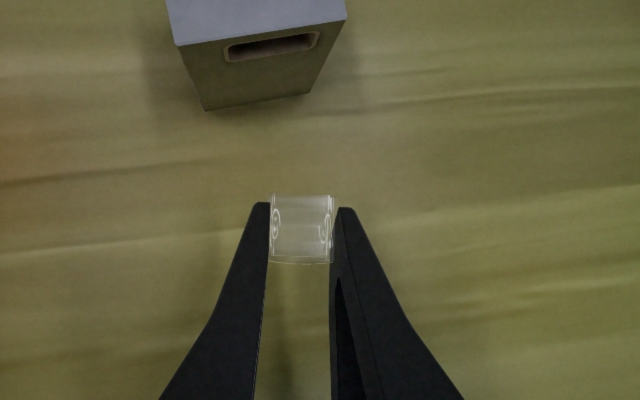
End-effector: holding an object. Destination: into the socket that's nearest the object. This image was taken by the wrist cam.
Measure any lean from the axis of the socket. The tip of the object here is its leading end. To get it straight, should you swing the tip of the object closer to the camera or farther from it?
closer
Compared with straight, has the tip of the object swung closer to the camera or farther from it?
farther
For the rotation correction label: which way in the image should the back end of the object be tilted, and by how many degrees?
Right, 14°
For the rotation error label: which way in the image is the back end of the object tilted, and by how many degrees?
Left, 14°
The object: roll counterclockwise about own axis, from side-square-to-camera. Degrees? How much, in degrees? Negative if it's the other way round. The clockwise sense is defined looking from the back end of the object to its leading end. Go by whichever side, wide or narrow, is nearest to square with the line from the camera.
-5
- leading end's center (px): (301, 196)
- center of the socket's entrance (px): (271, 47)
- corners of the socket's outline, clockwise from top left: (227, 45), (316, 31), (310, 48), (229, 61)
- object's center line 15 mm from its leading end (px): (299, 259)
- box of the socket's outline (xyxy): [227, 31, 316, 61]
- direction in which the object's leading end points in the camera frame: [0.02, -0.99, 0.17]
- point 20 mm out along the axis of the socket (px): (289, 130)
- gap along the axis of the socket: 0.0358 m
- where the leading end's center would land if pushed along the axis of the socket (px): (270, 48)
